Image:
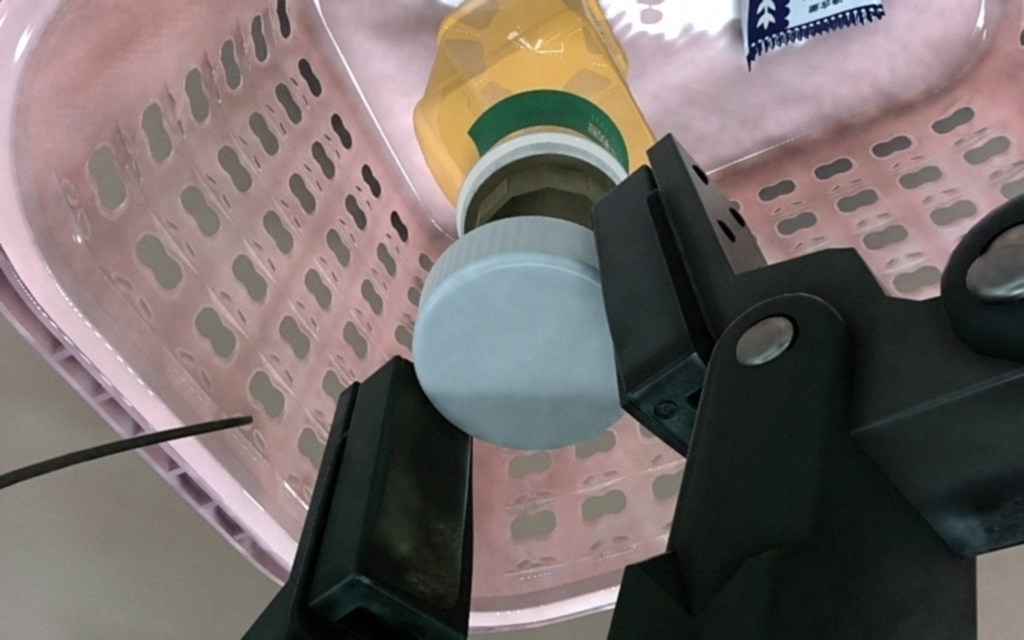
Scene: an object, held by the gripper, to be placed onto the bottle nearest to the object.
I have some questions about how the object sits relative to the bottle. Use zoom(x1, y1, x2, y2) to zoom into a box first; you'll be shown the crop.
zoom(330, 100, 770, 540)
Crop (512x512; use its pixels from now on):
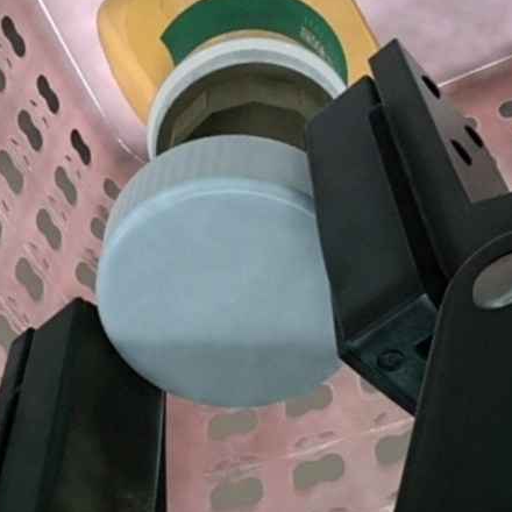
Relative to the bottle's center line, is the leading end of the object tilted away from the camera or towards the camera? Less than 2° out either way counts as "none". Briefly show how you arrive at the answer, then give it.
If it were straight, the object would be seen about 35° from end-on
It's seen about 31° from end-on
Its rear end leans 35 - 31 = 4° towards the camera, so its leading end points away from the camera
So: away
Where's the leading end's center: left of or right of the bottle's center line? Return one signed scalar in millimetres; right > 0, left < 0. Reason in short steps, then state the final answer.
Leading end at (236, 255), bottle at (254, 176)
Gap along the axis ≈ 37.6 mm
Pushed straight on, it lands at (230, 137)
Its miss has a component of 21.4 px left
Scale that way ≈ 5.44 px/mm
Offset = 21.4 / 5.44 = 3.9 mm
So: -3.9
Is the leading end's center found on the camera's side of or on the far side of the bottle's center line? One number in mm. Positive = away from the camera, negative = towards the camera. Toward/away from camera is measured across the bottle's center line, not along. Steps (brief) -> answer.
Leading end at (236, 255), bottle at (254, 176)
Gap along the axis ≈ 37.6 mm
Pushed straight on, it lands at (230, 137)
Its miss has a component of 40.9 px towards the camera
Scale that way ≈ 4.79 px/mm
Offset = 40.9 / 4.79 = 8.5 mm
So: -8.5
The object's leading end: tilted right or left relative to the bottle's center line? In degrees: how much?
right, 4°
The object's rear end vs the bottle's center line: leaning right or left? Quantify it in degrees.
left, 4°
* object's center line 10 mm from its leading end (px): (233, 293)
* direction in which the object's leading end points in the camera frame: [0.06, -0.52, 0.85]
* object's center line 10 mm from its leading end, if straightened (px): (238, 297)
